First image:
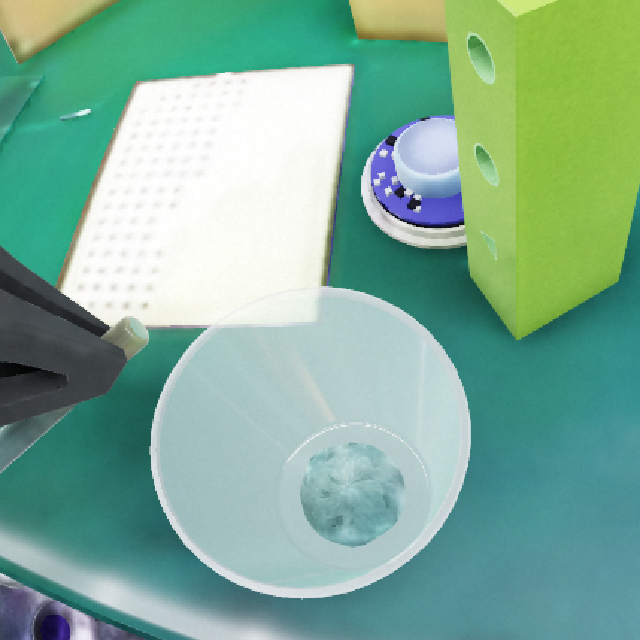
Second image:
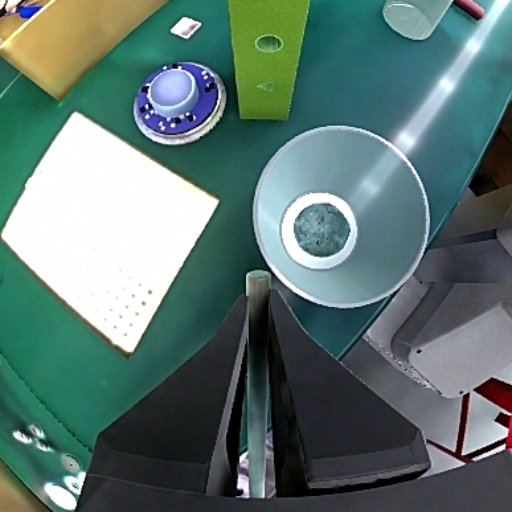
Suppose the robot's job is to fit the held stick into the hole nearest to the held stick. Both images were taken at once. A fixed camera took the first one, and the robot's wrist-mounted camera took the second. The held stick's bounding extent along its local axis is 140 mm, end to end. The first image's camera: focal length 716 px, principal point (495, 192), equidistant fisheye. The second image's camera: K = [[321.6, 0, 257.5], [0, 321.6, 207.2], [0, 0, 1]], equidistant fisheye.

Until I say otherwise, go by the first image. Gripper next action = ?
Swing the held stick's back end 12° toward the top of the picture and 15° nearer to the camera, pivoting on its leading end. Shift the held stick 1.9 mm toward the bottom of the picture and 1.3 mm nearer to the camera. Then slide it straight in.
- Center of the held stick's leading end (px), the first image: (138, 328)
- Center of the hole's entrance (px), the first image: (486, 164)
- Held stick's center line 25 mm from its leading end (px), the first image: (74, 384)
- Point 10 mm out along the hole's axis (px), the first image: (451, 181)
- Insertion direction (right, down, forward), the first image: [0.85, -0.43, 0.31]
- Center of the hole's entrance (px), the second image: (269, 43)
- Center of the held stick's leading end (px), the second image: (258, 273)
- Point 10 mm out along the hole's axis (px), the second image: (268, 61)
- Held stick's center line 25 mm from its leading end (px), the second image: (258, 336)
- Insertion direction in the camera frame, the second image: [0.02, -0.98, 0.19]
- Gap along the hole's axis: 94.6 mm
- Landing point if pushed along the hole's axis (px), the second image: (263, 43)
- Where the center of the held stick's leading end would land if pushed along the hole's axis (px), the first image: (481, 158)
